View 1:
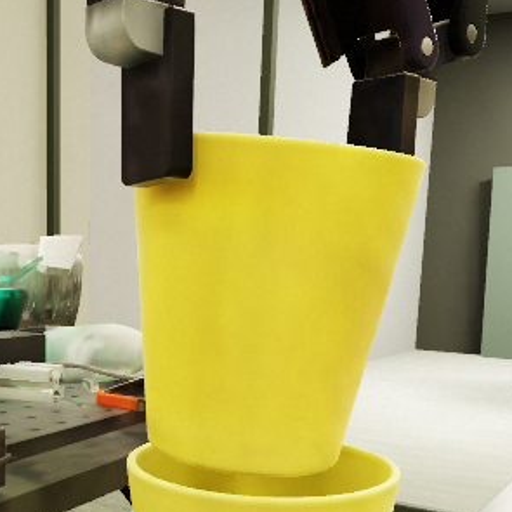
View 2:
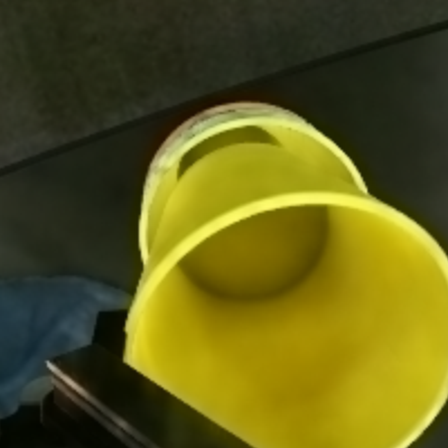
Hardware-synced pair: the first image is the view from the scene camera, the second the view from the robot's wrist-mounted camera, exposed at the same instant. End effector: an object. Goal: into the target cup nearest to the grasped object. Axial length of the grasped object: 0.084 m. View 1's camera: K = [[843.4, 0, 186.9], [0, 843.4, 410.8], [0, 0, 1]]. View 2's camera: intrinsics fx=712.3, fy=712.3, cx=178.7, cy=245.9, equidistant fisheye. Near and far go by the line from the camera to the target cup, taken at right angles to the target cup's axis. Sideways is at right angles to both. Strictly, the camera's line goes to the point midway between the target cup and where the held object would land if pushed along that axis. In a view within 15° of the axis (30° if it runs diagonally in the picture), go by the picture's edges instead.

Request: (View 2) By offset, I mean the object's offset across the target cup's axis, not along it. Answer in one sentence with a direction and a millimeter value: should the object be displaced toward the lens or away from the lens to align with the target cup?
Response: It should be displaced 5.9 mm away from the lens.

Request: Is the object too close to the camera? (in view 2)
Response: Yes.

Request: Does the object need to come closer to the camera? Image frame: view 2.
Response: No.

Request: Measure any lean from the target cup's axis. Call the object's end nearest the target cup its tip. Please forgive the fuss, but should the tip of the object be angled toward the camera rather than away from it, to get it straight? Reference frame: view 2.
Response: No

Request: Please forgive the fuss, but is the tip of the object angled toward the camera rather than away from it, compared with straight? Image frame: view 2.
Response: Yes

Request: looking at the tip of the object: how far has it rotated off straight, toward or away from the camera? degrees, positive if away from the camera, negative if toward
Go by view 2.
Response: -5°

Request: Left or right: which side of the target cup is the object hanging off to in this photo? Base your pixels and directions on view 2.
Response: left

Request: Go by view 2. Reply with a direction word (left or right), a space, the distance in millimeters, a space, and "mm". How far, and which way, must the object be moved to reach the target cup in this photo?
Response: right 1.8 mm
